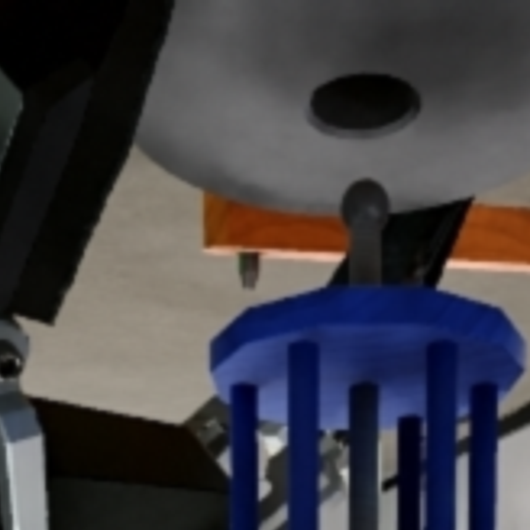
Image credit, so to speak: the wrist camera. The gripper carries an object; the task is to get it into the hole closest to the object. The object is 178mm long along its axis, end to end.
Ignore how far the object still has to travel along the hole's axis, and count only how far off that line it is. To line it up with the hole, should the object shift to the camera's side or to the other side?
the other side
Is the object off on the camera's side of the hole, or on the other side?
the camera's side
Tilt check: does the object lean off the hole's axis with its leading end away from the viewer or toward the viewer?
away
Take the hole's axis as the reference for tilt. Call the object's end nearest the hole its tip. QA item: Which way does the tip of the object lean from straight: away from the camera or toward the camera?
The tip leans 7° away from the camera.
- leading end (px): (365, 182)
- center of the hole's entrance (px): (362, 108)
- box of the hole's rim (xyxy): [308, 74, 417, 137]
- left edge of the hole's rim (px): (307, 111)
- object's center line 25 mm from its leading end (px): (364, 343)
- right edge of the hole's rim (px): (417, 105)
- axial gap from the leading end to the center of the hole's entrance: 11 mm
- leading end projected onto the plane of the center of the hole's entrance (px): (365, 102)
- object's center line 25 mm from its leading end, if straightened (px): (364, 349)
